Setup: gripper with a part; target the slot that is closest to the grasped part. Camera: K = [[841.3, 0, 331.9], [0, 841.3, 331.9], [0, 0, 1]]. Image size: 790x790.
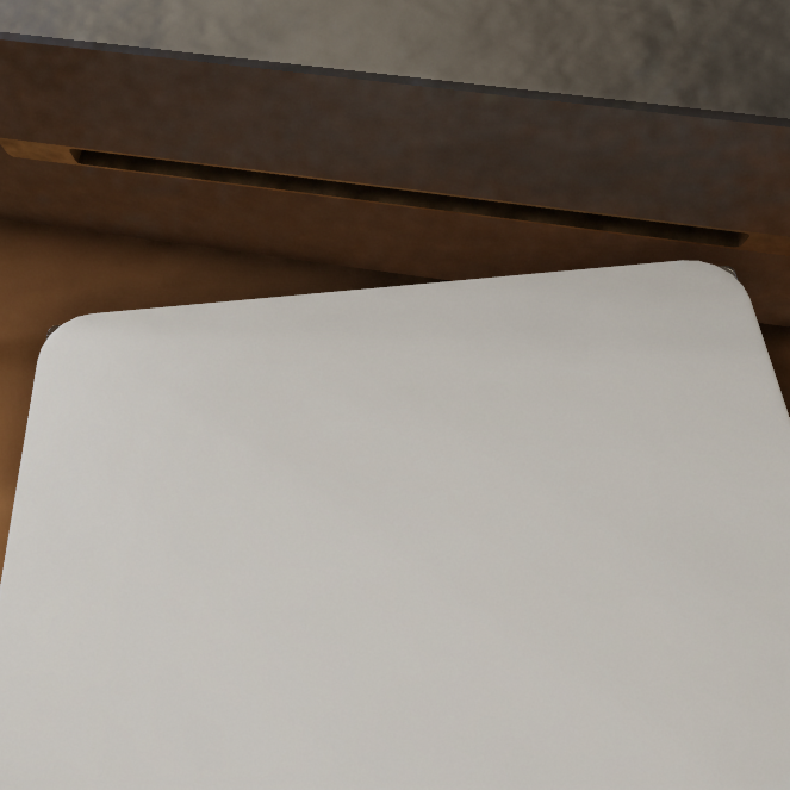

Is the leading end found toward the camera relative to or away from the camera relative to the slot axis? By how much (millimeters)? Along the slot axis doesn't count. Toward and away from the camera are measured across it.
2 mm away

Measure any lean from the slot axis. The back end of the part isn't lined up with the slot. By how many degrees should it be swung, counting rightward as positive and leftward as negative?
-11°

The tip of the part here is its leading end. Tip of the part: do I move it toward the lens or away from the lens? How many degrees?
Toward the lens, 10°

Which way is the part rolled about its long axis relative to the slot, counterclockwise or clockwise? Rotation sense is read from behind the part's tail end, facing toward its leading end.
counterclockwise

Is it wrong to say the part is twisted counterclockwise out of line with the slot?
No

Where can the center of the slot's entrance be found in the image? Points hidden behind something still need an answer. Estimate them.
(393, 196)

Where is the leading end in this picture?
(378, 292)

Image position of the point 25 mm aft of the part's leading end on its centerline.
(392, 496)

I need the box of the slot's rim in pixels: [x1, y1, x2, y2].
[67, 147, 751, 247]

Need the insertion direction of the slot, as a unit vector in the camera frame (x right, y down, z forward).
[0.17, -0.92, 0.34]

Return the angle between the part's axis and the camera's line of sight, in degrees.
57

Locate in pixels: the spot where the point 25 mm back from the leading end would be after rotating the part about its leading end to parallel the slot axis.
(342, 502)

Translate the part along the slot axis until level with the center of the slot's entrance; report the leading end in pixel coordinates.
(393, 204)
